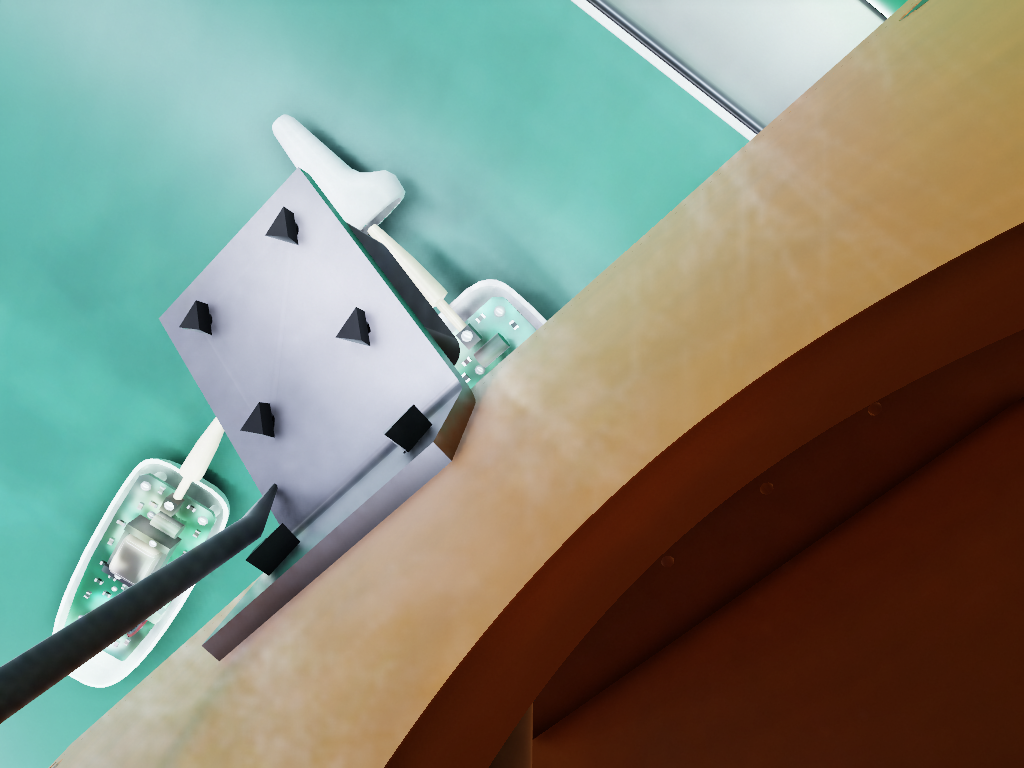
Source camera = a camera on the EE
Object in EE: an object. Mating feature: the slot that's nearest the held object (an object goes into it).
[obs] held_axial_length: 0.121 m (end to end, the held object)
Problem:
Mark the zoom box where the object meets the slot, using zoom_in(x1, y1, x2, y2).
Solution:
zoom_in(260, 130, 470, 340)
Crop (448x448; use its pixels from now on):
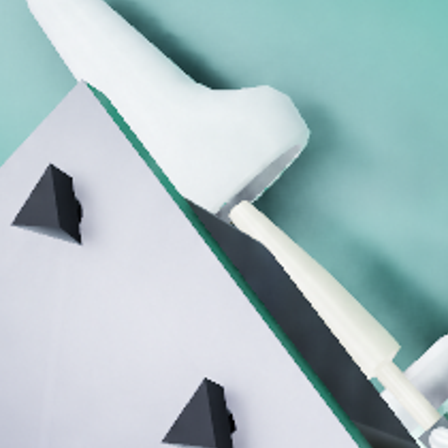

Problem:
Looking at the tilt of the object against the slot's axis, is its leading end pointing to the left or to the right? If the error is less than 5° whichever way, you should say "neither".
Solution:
neither

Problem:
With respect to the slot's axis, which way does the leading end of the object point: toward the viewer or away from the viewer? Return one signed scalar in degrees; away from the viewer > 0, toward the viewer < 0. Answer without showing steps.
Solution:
1.0

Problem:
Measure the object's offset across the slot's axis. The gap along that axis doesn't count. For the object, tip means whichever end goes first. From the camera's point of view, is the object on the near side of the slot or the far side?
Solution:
The near side.

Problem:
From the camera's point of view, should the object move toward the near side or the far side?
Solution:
Toward the far side.
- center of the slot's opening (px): [237, 204]
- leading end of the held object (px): [237, 208]
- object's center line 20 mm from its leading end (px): [354, 336]
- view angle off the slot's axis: 78.4°
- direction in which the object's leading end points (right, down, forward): [-0.67, -0.73, -0.14]
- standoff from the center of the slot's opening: 2.4 mm
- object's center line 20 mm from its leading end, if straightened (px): [352, 338]
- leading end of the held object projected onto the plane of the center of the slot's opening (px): [223, 192]
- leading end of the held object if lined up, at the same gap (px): [250, 219]
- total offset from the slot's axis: 9.9 mm
